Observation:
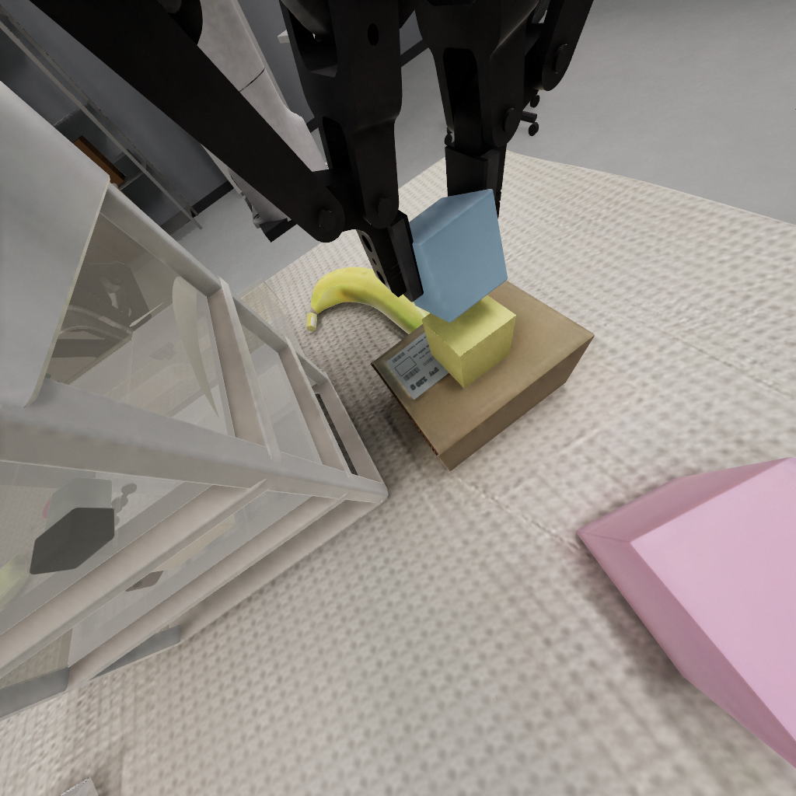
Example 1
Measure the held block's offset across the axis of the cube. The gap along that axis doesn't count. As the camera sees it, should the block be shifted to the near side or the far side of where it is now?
the near side
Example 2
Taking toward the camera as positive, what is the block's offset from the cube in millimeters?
-4.6 mm
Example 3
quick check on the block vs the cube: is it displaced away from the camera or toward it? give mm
away from the camera, 4.6 mm
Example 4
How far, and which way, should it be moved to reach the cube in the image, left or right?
2.8 mm right
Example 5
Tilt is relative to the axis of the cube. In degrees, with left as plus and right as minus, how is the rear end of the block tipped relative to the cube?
+11°
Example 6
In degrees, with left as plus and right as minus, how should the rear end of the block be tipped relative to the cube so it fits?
-11°
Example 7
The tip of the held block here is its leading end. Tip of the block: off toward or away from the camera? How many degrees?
Toward, 15°
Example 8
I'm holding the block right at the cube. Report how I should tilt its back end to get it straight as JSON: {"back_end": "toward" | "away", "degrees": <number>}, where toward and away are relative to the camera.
{"back_end": "toward", "degrees": 15}
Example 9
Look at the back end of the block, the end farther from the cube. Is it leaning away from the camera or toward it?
Away
